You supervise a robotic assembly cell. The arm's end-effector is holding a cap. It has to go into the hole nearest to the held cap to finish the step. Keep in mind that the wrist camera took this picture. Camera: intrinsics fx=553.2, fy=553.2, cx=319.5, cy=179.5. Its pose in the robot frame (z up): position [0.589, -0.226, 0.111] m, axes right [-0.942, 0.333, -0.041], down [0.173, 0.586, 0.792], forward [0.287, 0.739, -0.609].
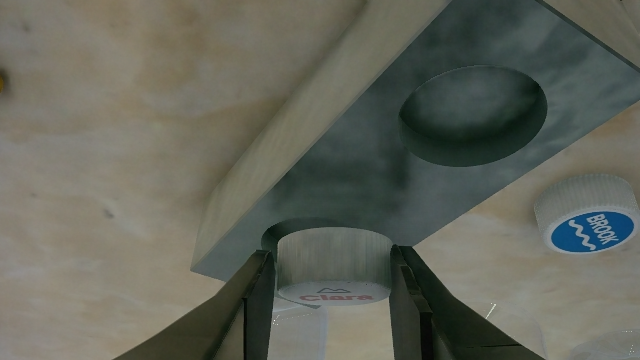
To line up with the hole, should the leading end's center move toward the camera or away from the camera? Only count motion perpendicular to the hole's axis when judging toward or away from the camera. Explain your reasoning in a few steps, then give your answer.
Leading end at (335, 246), hole at (313, 246)
Gap along the axis ≈ 7.5 mm
Pushed straight in, it lands at (335, 222)
Its miss has a component of 24.7 px toward the camera
Scale that way ≈ 1.86 px/mm
Offset = 24.7 / 1.86 = 13.3 mm
=> away
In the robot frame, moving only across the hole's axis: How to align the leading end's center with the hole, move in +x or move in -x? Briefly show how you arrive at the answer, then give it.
Move right ≈ -6.0 mm, along [-0.94, 0.35, 0.00]
Move away from the camera ≈ 13.2 mm, along [0.35, 0.94, 0.00]
x: -6.0 × -0.94 + 13.2 × 0.35 = 10.3 mm
=> +x
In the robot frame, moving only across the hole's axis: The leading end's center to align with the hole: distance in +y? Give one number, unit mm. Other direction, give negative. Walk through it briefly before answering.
Move right ≈ -6.0 mm, along [-0.94, 0.35, 0.00]
Move away from the camera ≈ 13.2 mm, along [0.35, 0.94, 0.00]
y: -6.0 × 0.35 + 13.2 × 0.94 = 10.3 mm
=> 10.3
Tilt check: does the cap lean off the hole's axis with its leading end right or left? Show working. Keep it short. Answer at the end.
Leading end at (335, 246)
10 mm back along its center line: (335, 283)
If it were straight, that would be at (334, 280)
The difference has a component of 1.2 px right
At about 3.88 px/mm, that's 1.2 / 3.88 = 0.3 mm
Its back end leans asin(0.3 / 10) = 2° that way, so its leading end points left
=> left
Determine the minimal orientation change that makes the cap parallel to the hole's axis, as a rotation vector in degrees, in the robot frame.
[13, -3, 0]
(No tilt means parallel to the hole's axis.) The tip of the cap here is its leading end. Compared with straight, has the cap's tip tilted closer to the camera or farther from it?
Closer to the camera.
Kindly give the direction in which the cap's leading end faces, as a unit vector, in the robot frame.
[-0.05, -0.22, -0.97]
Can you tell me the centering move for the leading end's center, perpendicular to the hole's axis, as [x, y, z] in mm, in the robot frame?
[10.2, 10.3, 0.0]
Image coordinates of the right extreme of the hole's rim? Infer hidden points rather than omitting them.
(366, 248)
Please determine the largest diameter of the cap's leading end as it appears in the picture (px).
115
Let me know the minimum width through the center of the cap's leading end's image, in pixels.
35
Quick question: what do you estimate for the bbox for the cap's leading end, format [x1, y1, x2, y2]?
[277, 227, 392, 262]
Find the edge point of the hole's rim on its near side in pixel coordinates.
(314, 217)
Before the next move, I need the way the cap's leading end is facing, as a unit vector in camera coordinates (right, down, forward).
[0.01, -0.91, 0.41]
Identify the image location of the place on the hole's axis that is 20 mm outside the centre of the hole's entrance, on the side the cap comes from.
(310, 310)
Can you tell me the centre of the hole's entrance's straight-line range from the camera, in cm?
16.4 cm
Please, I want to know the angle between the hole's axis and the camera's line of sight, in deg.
59
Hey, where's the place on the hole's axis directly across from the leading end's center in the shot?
(312, 269)
